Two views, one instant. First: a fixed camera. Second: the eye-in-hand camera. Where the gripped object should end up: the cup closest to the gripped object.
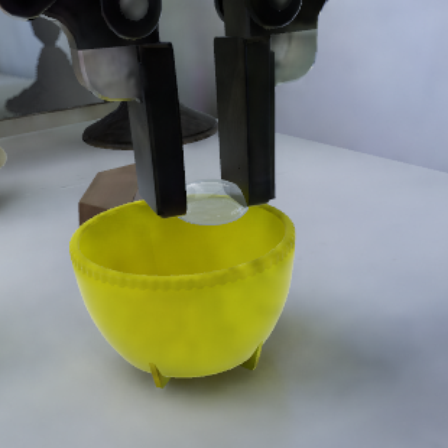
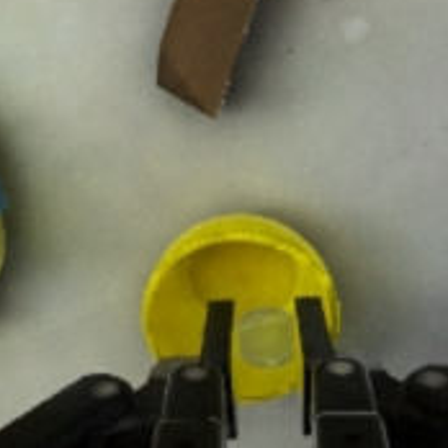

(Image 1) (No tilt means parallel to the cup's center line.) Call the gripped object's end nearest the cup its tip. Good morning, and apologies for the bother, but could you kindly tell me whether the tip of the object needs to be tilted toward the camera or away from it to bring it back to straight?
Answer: Toward
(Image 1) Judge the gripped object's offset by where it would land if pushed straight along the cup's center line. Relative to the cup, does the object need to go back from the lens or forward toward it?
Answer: Forward toward the lens, 1.4 mm.
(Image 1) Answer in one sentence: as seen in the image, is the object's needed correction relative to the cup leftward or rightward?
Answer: Its needed correction is leftward.
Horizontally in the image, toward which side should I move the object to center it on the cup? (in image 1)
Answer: The left.
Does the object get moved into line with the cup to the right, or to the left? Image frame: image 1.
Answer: left
